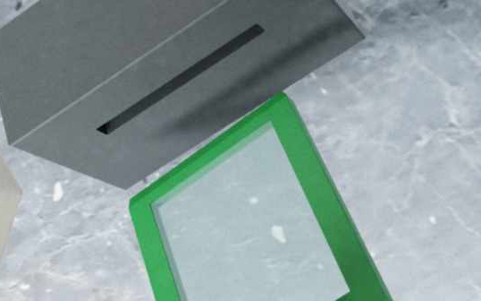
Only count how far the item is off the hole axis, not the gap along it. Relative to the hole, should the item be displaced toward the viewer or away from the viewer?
Toward the viewer
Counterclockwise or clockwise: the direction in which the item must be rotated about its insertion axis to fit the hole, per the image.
clockwise
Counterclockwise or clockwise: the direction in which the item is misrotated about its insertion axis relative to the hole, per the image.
counterclockwise
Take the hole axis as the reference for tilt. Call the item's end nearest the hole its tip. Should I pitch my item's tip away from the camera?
No.
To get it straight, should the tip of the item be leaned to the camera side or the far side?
Lean it 6° to the camera side.
